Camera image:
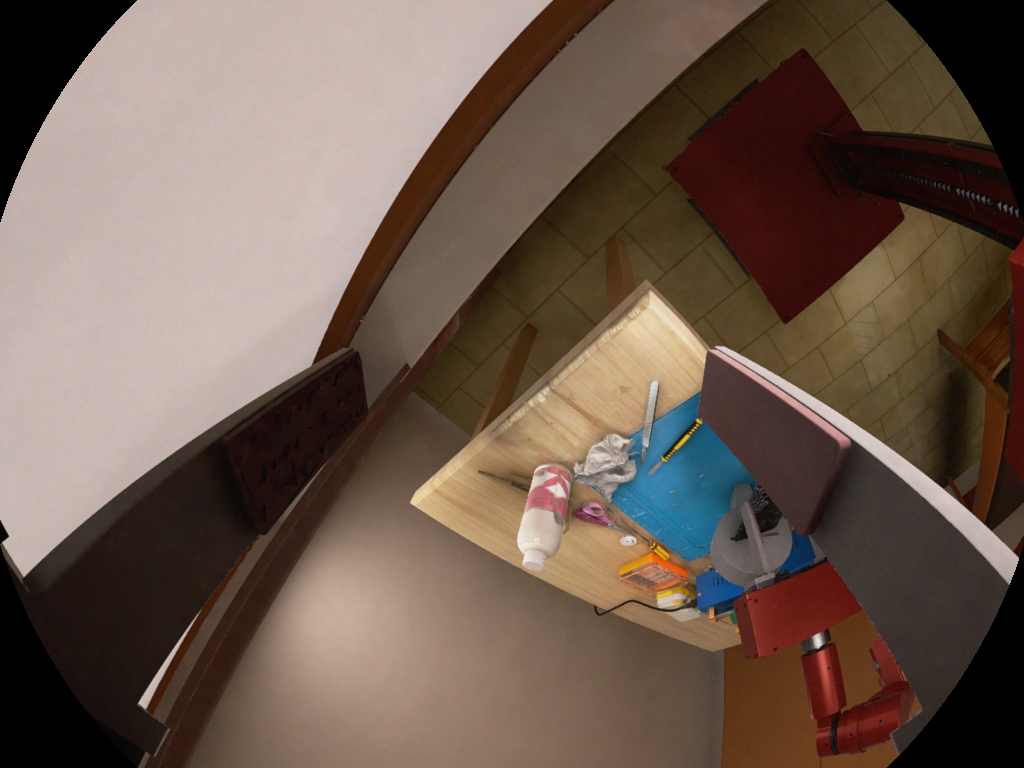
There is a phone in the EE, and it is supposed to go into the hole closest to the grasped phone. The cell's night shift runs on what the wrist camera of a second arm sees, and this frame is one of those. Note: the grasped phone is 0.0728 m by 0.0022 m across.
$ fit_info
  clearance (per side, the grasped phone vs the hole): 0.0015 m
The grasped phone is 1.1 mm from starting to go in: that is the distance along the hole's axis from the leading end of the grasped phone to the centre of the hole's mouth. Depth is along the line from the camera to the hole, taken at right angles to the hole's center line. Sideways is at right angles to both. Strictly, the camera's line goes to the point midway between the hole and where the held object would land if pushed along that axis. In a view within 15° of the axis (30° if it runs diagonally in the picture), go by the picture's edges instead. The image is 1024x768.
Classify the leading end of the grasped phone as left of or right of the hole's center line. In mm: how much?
Left, 1.3 mm
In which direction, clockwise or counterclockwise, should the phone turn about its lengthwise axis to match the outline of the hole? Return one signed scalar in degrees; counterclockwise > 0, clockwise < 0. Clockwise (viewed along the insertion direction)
-12.8
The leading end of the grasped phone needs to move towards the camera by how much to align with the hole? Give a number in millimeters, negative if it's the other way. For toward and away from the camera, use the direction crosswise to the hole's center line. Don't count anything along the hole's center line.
1.5
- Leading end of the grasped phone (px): (754, 534)
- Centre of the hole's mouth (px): (755, 536)
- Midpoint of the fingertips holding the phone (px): (770, 497)
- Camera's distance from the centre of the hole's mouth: 56.5 cm
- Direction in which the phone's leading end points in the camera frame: [0.21, 0.82, 0.54]
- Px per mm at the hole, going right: 0.7
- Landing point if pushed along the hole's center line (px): (754, 535)
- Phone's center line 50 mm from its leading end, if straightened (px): (764, 513)
